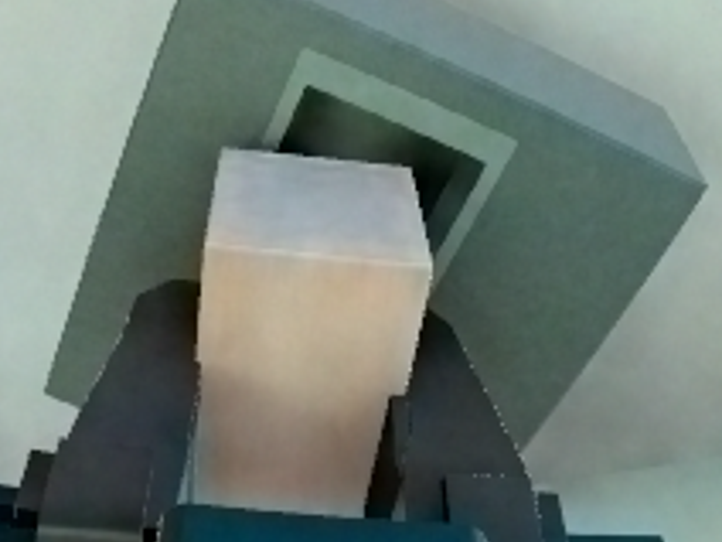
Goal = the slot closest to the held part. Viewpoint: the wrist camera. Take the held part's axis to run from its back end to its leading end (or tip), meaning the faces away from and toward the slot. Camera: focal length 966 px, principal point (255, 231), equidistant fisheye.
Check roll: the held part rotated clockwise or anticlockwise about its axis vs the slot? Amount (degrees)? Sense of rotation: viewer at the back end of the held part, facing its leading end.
16° anticlockwise
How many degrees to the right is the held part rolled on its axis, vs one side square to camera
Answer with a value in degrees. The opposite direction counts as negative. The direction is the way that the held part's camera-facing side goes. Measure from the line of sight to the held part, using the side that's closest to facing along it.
6
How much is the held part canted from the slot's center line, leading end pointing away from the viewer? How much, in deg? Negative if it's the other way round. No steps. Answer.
1
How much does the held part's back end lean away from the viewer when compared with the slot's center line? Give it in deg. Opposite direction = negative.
-1
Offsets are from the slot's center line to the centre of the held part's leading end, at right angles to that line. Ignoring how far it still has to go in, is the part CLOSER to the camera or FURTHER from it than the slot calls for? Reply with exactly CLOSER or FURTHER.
FURTHER
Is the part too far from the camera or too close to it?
Too far from the camera, by 6.6 mm.
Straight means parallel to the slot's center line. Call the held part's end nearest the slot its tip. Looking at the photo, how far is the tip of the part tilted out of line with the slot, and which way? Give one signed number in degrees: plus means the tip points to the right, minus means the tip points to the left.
-7°
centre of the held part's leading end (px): (294, 319)
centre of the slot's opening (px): (320, 279)
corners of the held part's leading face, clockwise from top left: (221, 146), (411, 166), (353, 458), (198, 444)
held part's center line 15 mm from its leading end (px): (294, 375)
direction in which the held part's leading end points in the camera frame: [0.04, -0.49, 0.87]
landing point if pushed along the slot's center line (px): (297, 308)
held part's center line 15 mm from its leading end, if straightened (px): (282, 374)
